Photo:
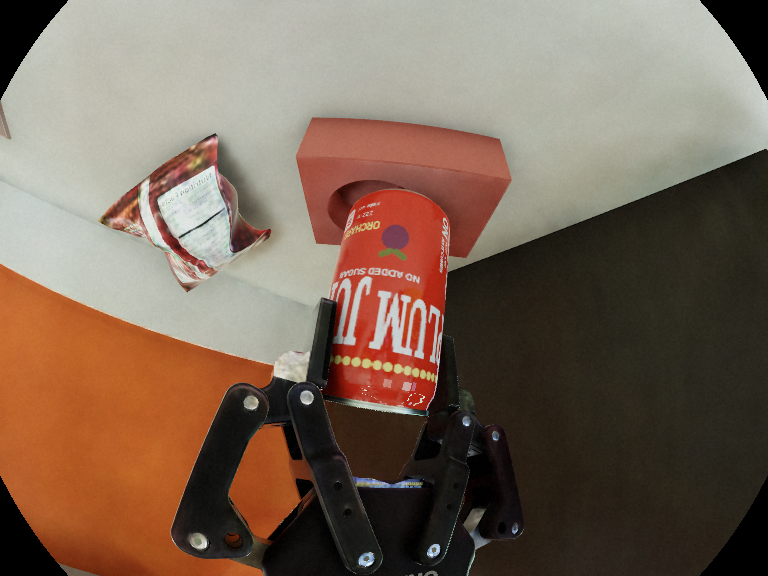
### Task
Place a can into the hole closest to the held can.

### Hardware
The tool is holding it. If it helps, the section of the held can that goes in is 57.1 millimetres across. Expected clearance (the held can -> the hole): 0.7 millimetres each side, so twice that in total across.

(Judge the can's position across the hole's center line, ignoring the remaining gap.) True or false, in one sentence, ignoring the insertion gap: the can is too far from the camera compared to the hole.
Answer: False, it is not too far from the camera.
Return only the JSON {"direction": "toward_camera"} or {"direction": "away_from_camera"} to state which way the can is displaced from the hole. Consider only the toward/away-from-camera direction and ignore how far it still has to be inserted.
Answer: {"direction": "toward_camera"}
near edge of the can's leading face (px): x=404, y=187
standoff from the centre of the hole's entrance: 7.1 mm
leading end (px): x=400, y=216
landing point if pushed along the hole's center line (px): x=400, y=207
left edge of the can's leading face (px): x=358, y=210
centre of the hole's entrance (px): x=374, y=213
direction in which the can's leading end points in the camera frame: [0.15, -0.91, 0.39]
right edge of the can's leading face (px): x=442, y=223
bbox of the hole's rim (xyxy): [327, 180, 422, 239]
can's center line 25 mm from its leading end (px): x=394, y=253
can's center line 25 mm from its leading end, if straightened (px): x=398, y=253
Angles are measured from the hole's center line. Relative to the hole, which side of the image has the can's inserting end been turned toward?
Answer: Right
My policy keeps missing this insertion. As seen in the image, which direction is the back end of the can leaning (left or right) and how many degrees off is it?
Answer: Left, 4.6 degrees
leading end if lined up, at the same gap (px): x=373, y=222
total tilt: 4.8 deg
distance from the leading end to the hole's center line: 17.5 mm
